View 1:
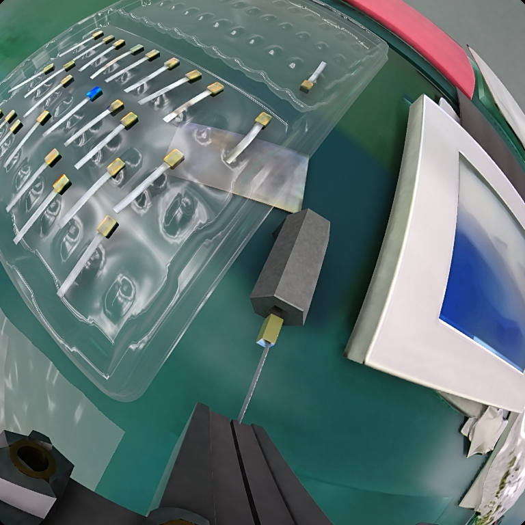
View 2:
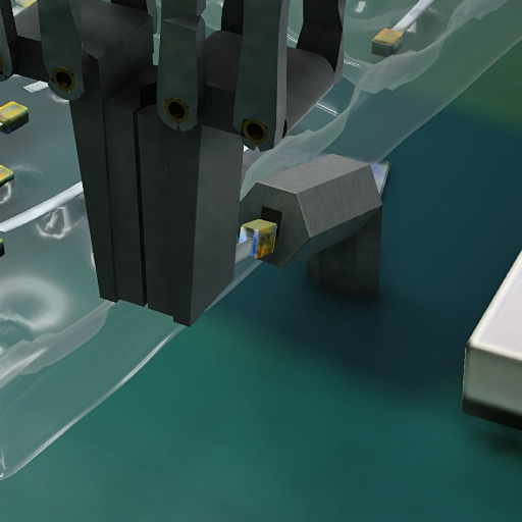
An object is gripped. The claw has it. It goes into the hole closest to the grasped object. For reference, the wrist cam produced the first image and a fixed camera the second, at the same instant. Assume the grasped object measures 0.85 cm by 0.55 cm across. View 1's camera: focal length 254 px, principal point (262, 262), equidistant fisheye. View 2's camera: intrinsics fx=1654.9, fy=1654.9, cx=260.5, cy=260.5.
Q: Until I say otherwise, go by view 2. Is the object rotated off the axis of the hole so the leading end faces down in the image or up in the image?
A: Down
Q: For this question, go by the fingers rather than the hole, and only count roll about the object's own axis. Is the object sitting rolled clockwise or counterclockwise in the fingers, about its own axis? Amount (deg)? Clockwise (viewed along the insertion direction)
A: Counterclockwise, 1°
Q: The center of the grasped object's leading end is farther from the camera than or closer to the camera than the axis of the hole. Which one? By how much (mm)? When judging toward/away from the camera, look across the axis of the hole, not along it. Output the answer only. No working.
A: Farther, 1.0 mm
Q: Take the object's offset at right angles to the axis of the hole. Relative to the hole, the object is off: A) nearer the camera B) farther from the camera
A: B
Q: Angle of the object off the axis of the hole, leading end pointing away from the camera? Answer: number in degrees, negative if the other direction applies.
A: 1
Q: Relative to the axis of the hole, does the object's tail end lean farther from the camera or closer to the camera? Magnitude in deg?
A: Closer, 1°
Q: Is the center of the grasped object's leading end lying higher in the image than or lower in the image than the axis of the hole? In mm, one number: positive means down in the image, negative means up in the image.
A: 2.4
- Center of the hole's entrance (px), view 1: (276, 312)
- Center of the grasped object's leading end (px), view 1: (274, 319)
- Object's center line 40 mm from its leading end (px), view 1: (237, 412)
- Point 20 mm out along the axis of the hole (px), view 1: (258, 357)
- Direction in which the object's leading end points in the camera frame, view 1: [0.34, -0.73, 0.60]
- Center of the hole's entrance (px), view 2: (269, 224)
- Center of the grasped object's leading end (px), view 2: (266, 235)
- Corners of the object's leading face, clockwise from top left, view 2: (260, 218), (278, 223), (273, 252), (255, 247)
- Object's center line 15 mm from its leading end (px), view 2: (242, 244)
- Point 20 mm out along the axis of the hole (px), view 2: (236, 238)
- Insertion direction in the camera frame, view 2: [0.45, -0.21, 0.87]
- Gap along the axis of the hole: 2.1 mm
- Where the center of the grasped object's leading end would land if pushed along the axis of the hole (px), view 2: (270, 234)
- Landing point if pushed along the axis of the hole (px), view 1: (275, 314)
